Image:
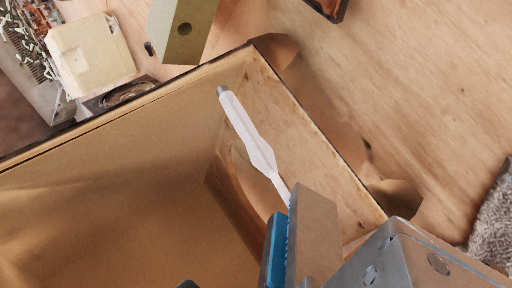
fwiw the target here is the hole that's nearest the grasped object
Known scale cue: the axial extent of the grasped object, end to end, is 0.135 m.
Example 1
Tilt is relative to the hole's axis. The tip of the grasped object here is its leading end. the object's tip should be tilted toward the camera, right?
yes
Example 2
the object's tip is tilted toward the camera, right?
no
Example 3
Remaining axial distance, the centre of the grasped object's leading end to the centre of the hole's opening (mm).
70.6 mm
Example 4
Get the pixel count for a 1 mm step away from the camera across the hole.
1.1
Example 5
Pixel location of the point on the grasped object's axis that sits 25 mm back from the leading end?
[236, 114]
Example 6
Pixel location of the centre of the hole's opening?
[184, 29]
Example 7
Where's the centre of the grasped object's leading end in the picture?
[221, 89]
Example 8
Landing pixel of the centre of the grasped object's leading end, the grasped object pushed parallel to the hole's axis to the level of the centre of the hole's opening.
[186, 29]
